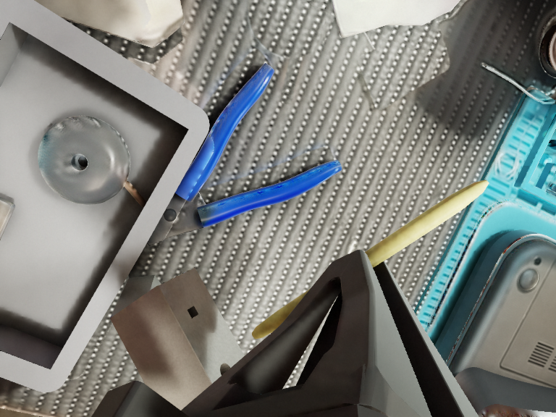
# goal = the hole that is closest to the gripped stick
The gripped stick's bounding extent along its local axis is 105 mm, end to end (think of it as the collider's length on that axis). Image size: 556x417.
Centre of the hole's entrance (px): (226, 371)
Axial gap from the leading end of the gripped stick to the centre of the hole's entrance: 24 mm
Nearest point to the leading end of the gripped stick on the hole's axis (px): (263, 356)
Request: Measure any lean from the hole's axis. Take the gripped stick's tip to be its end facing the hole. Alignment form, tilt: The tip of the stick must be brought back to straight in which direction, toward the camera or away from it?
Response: The tip must be brought back 10° away from the camera.
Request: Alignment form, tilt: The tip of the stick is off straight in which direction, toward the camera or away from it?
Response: The tip is off straight by 10° toward the camera.
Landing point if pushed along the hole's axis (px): (218, 351)
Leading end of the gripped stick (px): (254, 335)
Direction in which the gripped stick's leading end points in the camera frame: [-0.73, 0.58, 0.35]
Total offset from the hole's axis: 9 mm
